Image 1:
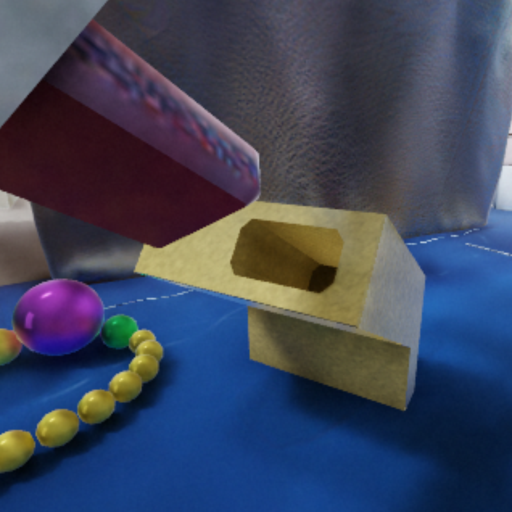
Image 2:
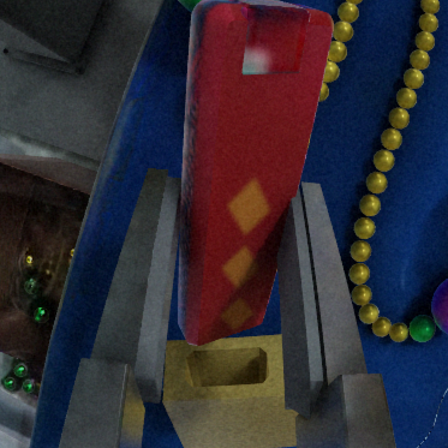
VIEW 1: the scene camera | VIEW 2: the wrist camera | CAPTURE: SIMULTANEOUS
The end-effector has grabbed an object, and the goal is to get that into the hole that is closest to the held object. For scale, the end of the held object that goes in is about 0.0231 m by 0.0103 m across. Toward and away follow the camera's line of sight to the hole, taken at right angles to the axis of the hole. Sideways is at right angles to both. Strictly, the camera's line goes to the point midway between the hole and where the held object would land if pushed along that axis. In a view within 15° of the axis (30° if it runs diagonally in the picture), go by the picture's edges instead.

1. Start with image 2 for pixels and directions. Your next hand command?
Tilt the object's back end 9° left, pivoting on its leading end. Roll it 25° clockwise, as seen from its back end. Then guide it straight in.
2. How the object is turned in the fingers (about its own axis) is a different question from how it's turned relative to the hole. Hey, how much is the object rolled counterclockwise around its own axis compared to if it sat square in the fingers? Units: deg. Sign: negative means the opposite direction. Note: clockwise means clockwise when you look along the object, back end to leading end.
27
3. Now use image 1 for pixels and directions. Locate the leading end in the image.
(212, 205)
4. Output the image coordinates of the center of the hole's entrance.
(283, 253)
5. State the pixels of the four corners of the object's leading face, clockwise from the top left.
(168, 206), (264, 152), (267, 204), (164, 253)
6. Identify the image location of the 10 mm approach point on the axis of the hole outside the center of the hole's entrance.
(257, 237)
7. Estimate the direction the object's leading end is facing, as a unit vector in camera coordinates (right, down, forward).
[0.52, 0.31, 0.79]
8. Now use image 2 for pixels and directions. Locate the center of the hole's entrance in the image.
(226, 366)
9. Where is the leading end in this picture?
(221, 325)
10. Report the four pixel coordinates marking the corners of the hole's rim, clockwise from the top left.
(186, 350), (266, 346), (270, 382), (184, 387)
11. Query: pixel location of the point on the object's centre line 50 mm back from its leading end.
(245, 164)
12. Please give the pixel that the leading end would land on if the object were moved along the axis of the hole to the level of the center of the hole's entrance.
(226, 368)
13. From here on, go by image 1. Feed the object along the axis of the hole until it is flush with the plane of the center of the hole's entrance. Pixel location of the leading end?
(284, 250)
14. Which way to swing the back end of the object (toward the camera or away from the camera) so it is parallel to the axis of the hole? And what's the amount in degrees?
Toward, 9°
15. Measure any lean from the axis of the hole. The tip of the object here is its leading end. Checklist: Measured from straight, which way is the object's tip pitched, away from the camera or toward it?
The tip is pitched 9° toward the camera.
